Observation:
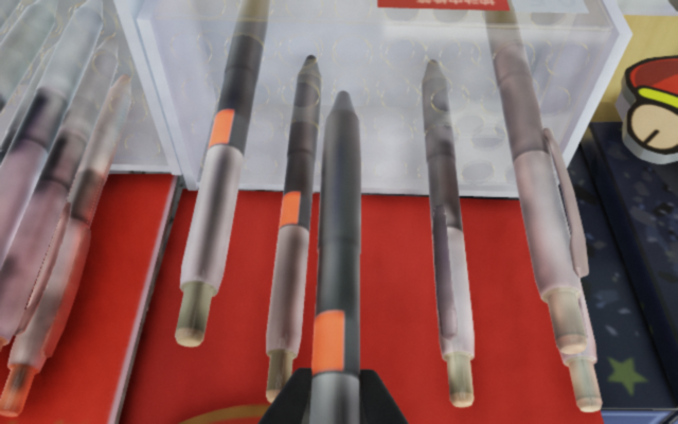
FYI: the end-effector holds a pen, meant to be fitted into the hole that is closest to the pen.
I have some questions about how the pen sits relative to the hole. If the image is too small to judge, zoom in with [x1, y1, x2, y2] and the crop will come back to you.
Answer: [240, 0, 450, 210]
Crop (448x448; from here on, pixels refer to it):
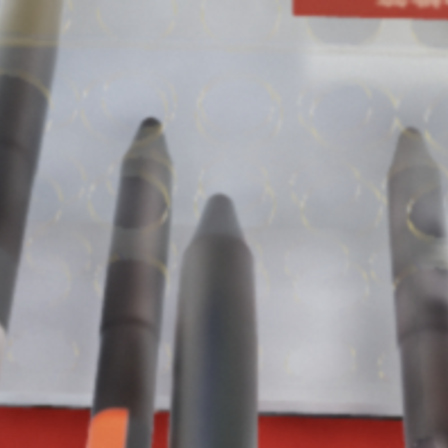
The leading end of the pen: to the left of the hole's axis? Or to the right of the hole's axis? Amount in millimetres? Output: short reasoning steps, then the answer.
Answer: Leading end at x=219, y=199, hole at x=238, y=117
Gap along the axis ≈ 16.8 mm
Pushed straight in, it lands at x=221, y=129
Its miss has a component of 17.0 px to the left
Scale that way ≈ 6.63 px/mm
Offset = 17.0 / 6.63 = 2.6 mm
Answer: left, 2.6 mm
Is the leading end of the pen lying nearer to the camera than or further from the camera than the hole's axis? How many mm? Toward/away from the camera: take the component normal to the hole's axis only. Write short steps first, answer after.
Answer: Leading end at x=219, y=199, hole at x=238, y=117
Gap along the axis ≈ 16.8 mm
Pushed straight in, it lands at x=221, y=129
Its miss has a component of 13.0 px further from the camera
Scale that way ≈ 5.66 px/mm
Offset = 13.0 / 5.66 = 2.3 mm
Answer: further, 2.3 mm
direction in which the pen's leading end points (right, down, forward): [0.02, -0.78, 0.62]
